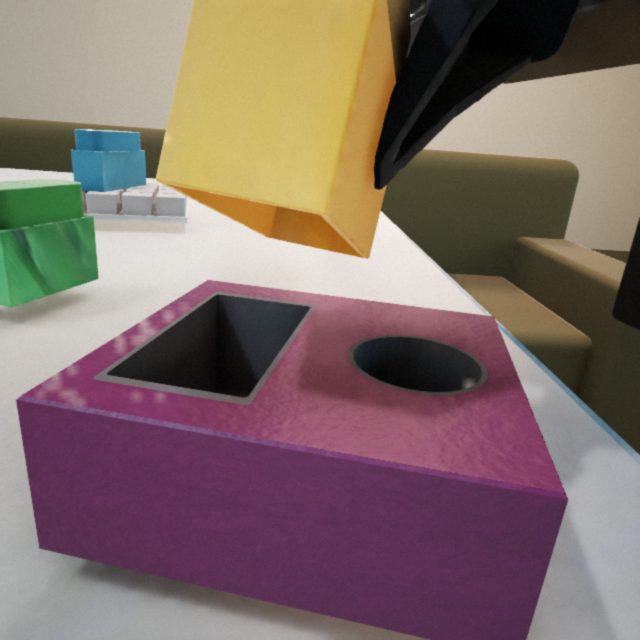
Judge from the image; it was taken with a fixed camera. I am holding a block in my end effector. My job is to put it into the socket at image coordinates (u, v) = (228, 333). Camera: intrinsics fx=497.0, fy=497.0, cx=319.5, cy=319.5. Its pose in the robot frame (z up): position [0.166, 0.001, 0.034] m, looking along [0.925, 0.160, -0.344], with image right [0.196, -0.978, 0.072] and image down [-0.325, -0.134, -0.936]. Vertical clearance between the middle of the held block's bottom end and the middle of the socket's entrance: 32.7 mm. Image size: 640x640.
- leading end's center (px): (287, 229)
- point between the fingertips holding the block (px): (297, 172)
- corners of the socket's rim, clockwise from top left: (104, 374), (216, 294), (311, 306), (247, 398)
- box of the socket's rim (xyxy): [104, 294, 311, 398]
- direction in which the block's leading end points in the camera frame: [-0.23, 0.97, 0.05]
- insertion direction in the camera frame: [-0.07, 0.94, 0.34]
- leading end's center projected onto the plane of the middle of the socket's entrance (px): (281, 362)
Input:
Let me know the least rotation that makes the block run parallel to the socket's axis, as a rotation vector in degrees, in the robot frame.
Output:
[-6, -18, 0]
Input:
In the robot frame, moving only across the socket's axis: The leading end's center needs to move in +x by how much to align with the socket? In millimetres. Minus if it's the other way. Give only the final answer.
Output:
12.5
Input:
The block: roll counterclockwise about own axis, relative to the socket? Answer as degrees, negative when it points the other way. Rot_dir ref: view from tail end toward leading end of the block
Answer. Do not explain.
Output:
-3
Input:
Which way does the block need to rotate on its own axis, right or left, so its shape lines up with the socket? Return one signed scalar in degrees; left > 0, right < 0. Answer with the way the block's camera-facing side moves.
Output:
-3
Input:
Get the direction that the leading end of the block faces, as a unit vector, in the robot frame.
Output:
[-0.31, 0.10, -0.94]
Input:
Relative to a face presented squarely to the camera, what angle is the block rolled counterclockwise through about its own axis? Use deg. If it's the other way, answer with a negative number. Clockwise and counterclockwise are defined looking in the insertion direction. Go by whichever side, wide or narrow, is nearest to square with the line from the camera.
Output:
-17
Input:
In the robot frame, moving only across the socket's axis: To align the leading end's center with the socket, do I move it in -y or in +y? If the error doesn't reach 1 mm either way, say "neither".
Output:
+y
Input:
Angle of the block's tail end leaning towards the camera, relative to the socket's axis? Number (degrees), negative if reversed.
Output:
-16
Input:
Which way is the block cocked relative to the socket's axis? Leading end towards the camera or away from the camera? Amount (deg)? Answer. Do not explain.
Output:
towards, 16°
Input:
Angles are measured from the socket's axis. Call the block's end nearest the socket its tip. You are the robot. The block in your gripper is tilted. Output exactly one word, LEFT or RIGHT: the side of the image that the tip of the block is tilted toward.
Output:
LEFT
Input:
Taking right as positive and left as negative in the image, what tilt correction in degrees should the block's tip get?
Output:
11°
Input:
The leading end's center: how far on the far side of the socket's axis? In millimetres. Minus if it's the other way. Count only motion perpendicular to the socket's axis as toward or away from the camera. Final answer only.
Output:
-17.6
